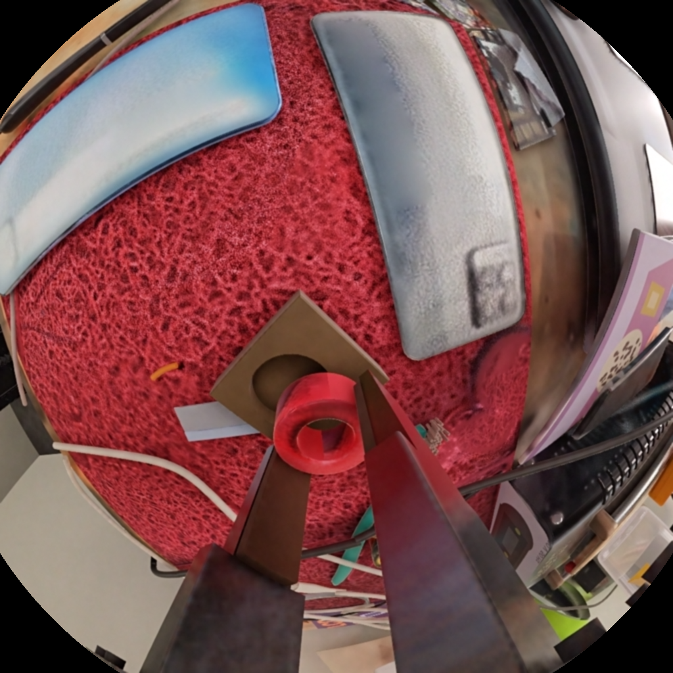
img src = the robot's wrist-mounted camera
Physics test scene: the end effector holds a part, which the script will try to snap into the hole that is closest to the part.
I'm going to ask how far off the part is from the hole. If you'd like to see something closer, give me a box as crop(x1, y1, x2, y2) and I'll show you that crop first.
crop(210, 240, 450, 480)
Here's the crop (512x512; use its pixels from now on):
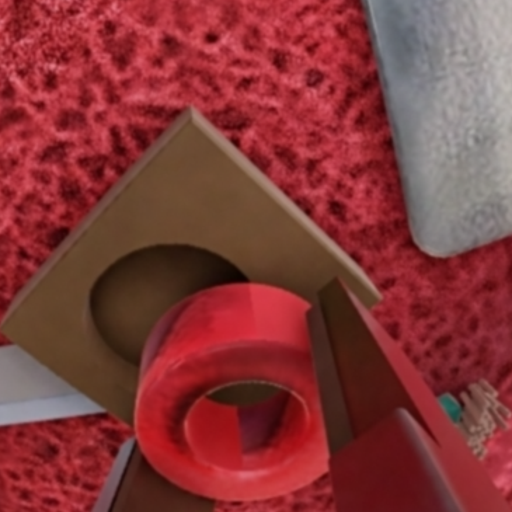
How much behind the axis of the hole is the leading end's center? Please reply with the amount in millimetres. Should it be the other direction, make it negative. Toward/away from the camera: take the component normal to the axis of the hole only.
1.4
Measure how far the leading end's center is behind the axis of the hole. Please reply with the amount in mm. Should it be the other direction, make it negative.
1.4
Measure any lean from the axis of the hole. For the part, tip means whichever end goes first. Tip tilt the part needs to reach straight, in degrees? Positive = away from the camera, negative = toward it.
+4°
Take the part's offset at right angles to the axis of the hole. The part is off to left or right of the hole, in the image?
Right
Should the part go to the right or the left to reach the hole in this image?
The left
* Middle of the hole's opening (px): (173, 328)
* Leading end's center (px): (240, 366)
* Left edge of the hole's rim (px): (84, 335)
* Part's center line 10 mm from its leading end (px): (245, 407)
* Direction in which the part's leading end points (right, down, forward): [-0.11, -0.37, 0.92]
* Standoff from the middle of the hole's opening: 11.9 mm
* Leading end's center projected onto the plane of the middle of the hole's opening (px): (233, 329)
